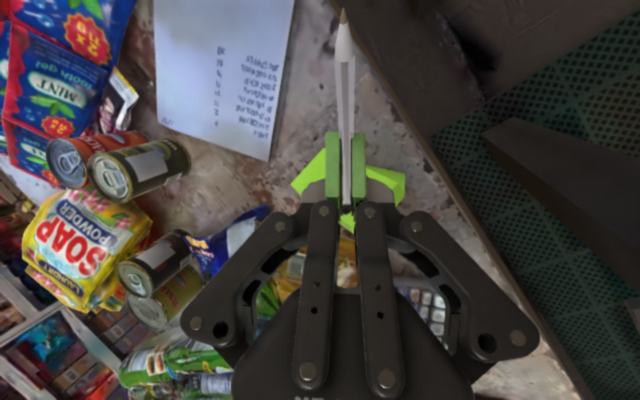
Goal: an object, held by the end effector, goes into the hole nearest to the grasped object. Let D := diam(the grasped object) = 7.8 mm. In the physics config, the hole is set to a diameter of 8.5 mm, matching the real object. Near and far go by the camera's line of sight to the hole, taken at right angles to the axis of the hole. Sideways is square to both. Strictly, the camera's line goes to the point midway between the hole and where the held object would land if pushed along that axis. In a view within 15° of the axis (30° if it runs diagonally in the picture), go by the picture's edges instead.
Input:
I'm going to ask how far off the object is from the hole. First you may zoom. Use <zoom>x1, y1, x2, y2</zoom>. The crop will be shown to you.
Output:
<zoom>280, 150, 380, 250</zoom>
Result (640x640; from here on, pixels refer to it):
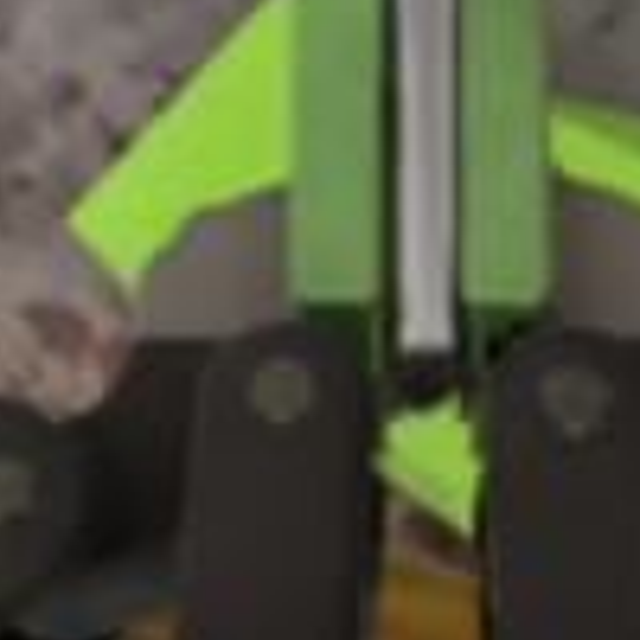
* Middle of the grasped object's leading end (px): (435,325)
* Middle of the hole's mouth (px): (424,377)
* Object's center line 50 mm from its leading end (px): (430,113)
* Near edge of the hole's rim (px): (441,401)
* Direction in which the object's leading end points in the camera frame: [0.11, 0.40, 0.91]
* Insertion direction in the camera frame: [0.43, 0.52, 0.74]
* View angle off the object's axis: 23°
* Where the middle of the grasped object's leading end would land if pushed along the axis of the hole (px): (439,330)
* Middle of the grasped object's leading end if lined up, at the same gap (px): (420,371)
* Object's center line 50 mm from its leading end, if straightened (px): (256,62)
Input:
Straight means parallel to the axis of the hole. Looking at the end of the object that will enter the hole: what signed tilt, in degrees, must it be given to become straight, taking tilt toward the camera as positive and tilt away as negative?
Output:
19°
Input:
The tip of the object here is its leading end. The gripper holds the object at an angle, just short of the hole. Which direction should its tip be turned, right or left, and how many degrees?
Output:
Right, 12 degrees
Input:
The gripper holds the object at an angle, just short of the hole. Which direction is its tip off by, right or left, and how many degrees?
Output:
Left, 12 degrees
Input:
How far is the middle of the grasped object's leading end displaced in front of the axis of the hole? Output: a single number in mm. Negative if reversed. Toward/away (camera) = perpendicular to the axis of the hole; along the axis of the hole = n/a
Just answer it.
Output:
-4.5
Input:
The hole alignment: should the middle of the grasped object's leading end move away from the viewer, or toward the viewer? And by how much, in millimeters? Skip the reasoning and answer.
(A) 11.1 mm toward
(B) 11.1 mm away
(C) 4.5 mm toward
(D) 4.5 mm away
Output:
C
